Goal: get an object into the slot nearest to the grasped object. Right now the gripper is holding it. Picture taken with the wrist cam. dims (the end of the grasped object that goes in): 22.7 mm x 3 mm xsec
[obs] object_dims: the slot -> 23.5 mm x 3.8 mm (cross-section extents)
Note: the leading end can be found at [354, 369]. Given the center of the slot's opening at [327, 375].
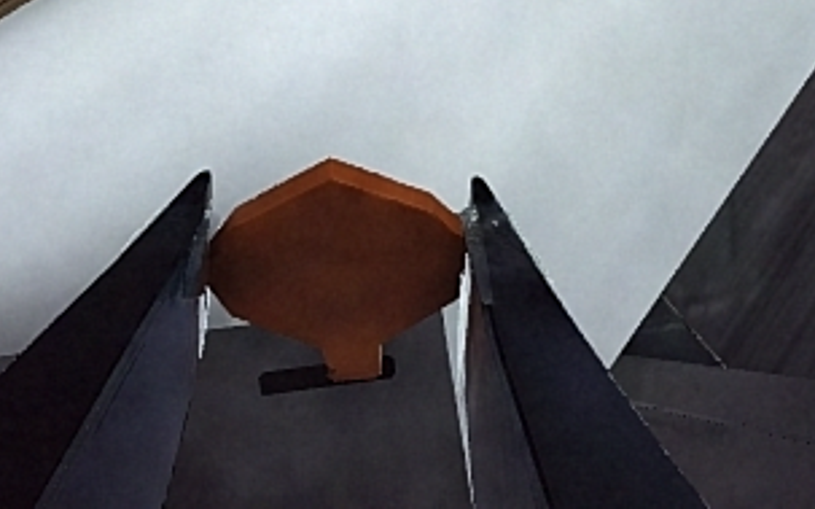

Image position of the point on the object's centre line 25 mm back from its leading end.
[345, 299]

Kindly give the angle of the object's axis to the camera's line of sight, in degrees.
18

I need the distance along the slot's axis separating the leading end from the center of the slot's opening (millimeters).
19.4

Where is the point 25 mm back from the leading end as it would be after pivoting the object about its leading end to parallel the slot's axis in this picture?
[346, 265]

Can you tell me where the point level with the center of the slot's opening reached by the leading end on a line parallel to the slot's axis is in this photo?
[360, 435]

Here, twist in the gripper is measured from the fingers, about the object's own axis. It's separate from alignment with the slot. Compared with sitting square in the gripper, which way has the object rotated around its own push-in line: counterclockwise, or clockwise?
It has rotated counterclockwise, by 4 degrees.

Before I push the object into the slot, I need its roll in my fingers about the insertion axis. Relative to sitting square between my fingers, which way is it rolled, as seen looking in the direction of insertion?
Counterclockwise

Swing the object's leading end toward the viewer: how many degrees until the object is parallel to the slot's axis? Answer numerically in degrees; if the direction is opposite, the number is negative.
10

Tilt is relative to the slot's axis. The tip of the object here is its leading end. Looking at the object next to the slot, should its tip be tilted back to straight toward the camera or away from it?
Its tip should be tilted back toward the camera.

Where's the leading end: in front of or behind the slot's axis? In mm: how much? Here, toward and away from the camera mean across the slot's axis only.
10.3 mm in front

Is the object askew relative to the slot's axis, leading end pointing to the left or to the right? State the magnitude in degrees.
1° right

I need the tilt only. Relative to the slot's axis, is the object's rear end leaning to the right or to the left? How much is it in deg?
1° left

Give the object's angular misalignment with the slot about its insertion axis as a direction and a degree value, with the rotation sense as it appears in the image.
clockwise 3 deg

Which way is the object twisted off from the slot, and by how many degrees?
Clockwise, 3°
